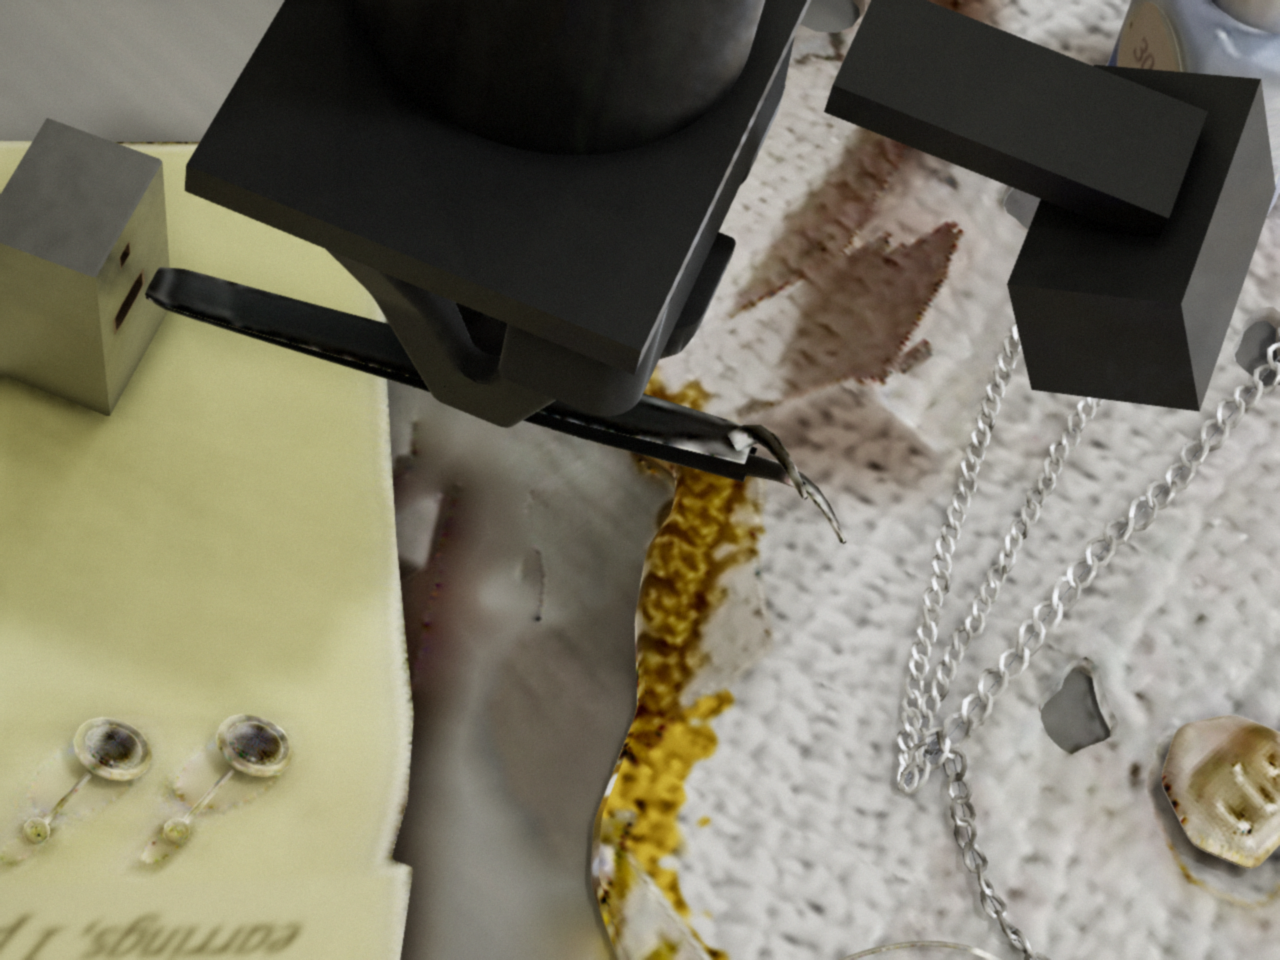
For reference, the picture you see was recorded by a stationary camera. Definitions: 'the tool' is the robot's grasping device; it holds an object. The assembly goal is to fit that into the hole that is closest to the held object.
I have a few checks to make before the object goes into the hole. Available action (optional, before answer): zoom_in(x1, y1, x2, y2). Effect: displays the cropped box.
zoom_in(70, 200, 300, 430)
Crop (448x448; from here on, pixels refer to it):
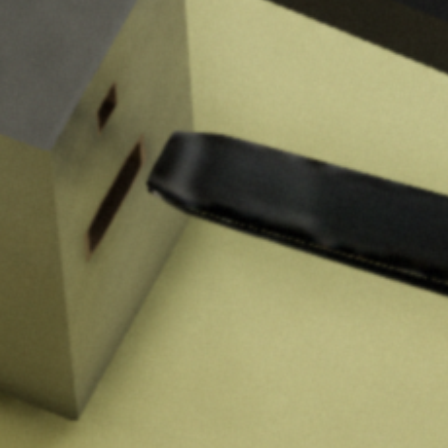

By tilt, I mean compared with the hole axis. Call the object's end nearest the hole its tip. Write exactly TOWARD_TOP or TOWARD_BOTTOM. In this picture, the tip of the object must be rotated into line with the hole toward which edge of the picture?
TOWARD_TOP

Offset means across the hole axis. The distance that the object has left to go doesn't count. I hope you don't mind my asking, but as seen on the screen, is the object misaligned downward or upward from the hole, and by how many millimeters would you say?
Upward, 4.4 mm

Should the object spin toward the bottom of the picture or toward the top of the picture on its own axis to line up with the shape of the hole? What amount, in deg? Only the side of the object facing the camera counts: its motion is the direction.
1° up

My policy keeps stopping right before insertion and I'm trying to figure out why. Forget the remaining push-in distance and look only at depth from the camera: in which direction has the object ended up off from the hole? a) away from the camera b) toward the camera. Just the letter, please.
b

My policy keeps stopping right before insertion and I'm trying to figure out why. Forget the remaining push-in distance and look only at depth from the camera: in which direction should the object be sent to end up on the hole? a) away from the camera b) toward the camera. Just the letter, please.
a

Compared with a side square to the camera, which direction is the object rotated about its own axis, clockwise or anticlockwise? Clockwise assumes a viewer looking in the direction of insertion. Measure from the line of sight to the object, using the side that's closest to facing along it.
clockwise

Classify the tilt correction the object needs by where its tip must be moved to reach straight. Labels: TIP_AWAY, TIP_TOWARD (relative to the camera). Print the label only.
TIP_TOWARD

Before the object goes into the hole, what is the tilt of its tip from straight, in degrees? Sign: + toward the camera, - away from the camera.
-6°
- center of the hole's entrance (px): (115, 197)
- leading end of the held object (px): (161, 161)
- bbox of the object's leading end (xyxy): [144, 128, 178, 194]
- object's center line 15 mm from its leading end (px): (317, 207)
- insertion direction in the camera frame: [-0.93, -0.34, 0.11]
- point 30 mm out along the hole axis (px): (430, 314)
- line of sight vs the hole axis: 74°
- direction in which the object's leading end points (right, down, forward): [-0.94, -0.28, 0.21]
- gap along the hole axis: 3.1 mm
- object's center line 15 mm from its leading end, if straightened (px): (319, 219)
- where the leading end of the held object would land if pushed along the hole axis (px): (128, 149)
